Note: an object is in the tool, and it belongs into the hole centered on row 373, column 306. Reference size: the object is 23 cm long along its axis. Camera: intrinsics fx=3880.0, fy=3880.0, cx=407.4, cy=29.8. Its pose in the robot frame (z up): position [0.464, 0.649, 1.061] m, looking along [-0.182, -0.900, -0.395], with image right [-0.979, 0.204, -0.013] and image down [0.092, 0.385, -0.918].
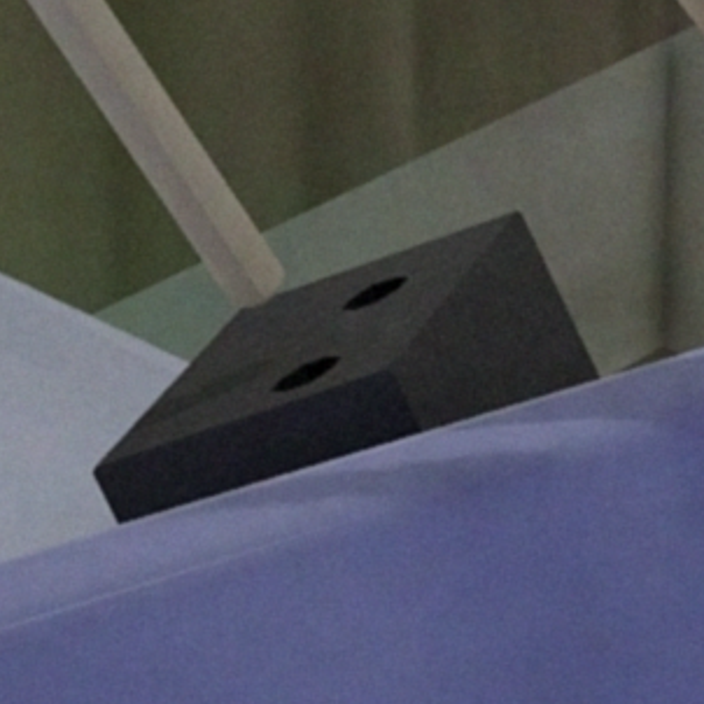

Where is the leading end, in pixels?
[262, 293]
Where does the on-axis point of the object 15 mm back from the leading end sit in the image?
[186, 179]
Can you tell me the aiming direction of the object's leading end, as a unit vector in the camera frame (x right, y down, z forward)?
[0.50, 0.79, 0.35]
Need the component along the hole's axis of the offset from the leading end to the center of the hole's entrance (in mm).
7
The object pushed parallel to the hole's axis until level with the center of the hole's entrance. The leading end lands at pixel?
[293, 355]
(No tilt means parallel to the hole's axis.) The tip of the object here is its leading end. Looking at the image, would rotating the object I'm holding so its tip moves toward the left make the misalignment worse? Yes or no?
No
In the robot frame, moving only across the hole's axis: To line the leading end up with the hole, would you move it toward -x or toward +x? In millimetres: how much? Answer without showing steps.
0 mm
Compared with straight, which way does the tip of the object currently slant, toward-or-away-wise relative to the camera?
Away from the camera
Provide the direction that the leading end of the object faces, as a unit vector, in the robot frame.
[-0.48, 0.10, -0.87]
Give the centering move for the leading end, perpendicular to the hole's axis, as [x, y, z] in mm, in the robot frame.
[0.2, 9.1, 2.7]
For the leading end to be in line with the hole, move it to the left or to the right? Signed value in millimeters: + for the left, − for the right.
0
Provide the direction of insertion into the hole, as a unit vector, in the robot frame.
[-0.37, 0.27, -0.89]
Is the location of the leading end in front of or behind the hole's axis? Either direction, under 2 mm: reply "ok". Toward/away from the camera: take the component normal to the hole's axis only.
Behind
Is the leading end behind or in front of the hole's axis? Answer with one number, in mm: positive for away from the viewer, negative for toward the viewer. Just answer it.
9
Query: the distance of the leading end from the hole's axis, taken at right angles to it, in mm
9
